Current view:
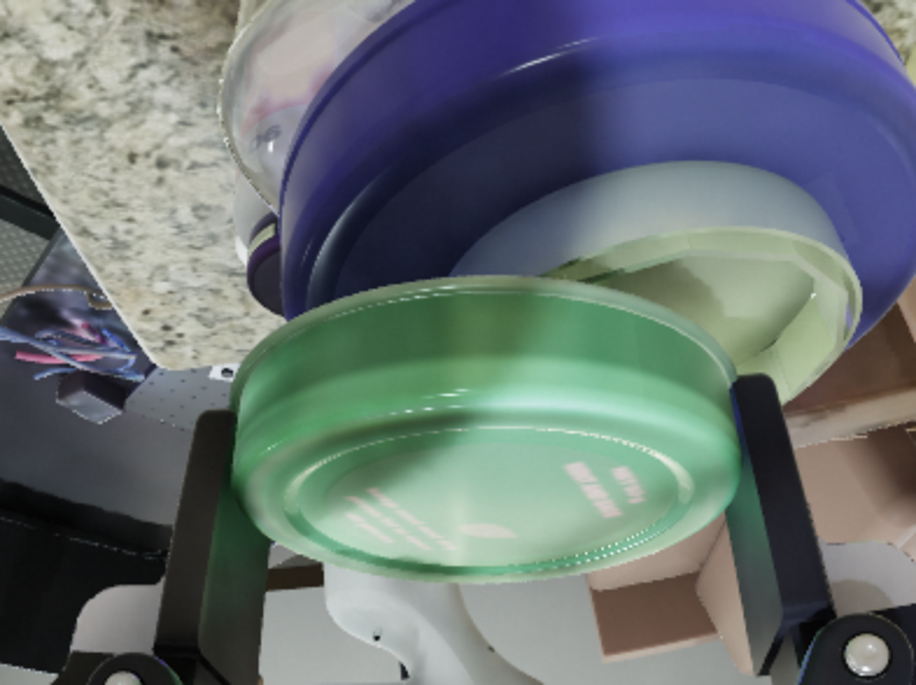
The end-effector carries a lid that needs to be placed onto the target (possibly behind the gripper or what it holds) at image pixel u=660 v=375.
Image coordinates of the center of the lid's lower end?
(485, 422)
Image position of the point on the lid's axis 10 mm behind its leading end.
(487, 486)
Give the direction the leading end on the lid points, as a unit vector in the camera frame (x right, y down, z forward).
[-0.07, -0.78, 0.62]
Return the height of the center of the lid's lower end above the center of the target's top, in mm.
5.8 mm
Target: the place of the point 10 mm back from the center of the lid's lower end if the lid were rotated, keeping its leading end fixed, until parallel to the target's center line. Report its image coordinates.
(495, 485)
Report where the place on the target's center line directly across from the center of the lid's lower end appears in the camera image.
(669, 408)
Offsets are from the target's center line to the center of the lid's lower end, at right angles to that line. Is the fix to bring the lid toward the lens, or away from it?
Away from the lens, 8.2 mm.
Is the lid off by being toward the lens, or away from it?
Toward the lens, 8.2 mm.
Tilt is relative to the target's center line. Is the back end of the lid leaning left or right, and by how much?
Left, 6°
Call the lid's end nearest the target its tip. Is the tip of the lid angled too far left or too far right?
Too far right
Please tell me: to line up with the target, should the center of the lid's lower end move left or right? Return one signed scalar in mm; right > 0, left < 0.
26.9
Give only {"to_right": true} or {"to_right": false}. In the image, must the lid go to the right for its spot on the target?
{"to_right": true}
